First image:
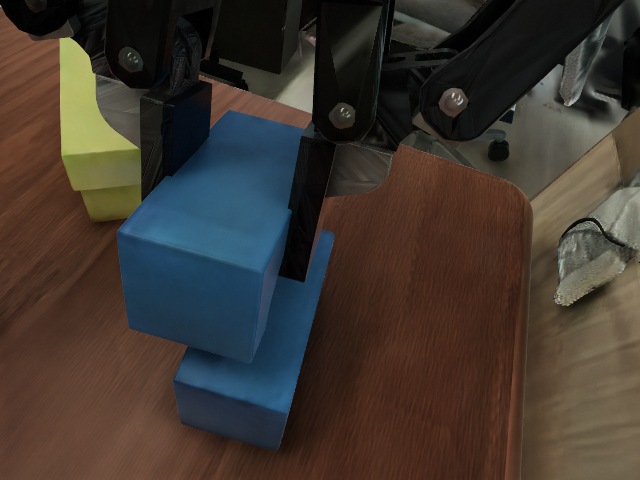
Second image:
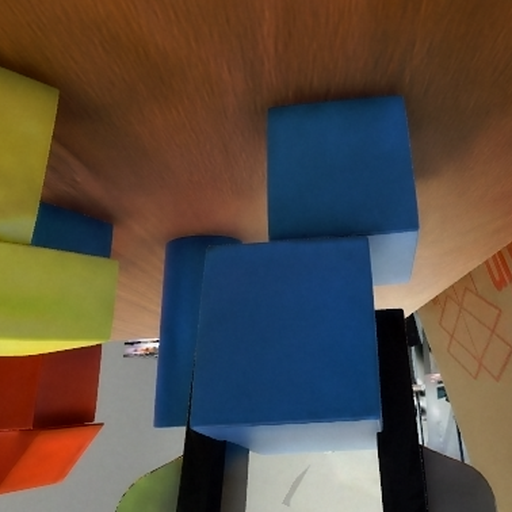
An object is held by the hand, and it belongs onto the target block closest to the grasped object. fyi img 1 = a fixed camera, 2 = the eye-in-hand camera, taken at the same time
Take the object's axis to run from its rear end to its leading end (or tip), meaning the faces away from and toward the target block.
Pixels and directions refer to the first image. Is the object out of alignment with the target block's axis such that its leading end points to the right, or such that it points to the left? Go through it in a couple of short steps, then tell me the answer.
Leading end at [235, 262]
20 mm back along its center line: [239, 203]
If it were straight, that would be at [236, 210]
The difference has a component of 2.3 px to the right
At about 4.17 px/mm, that's 2.3 / 4.17 = 0.6 mm
Its rear end leans asin(0.6 / 20) = 2° that way, so its leading end points to the left
=> left
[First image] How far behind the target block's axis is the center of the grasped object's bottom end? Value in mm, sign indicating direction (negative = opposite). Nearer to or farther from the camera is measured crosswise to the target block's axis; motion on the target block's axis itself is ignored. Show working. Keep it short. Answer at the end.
The first image: leading end at [235, 262], target block at [266, 295]
The second image: leading end at [306, 290], target block at [353, 267]
Let g be the gap along the axis, d the offset away from the first image's camera, and s the offset to the right in the first image
s ≈ -9.1 mm
In the first image it looks 8.0 mm out along the axis: 0.57 g + 0.82 d + 0.05 s = 8.0
In the second image it looks 4.3 mm out along the axis: 0.98 g - 0.18 d - 0.05 s = 4.3
Solving: g = 5.2 mm, d = 6.7 mm
=> 6.7
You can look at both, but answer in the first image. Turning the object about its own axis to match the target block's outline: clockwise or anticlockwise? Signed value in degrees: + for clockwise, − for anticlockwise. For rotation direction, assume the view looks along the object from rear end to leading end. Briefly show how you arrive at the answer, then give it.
Across its leading end, its midline runs from [184, 248] to [286, 276]
Matched to the target block, that would run from [183, 249] to [286, 275]
So it's rolled about 1° clockwise
=> -1
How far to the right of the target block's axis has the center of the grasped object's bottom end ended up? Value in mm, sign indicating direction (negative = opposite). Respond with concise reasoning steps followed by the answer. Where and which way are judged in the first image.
Leading end at [235, 262], target block at [266, 295]
Gap along the axis ≈ 5.1 mm
Pushed straight on, it lands at [234, 273]
Its miss has a component of 33.0 px to the left
Scale that way ≈ 3.64 px/mm
Offset = 33.0 / 3.64 = 9.1 mm
=> -9.1
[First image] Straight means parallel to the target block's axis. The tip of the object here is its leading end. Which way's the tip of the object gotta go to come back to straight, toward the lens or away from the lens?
Away
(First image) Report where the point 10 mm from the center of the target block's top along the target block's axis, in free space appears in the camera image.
[268, 273]
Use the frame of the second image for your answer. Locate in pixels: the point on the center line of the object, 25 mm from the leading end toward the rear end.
[307, 418]
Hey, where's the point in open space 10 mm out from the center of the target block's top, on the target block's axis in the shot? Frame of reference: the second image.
[356, 312]
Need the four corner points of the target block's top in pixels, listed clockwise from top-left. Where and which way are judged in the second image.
[265, 242], [422, 230], [411, 283], [308, 291]
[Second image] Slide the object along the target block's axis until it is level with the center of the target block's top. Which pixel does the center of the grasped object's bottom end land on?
[305, 267]
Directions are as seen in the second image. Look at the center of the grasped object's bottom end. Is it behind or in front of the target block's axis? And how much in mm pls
in front, 3.4 mm
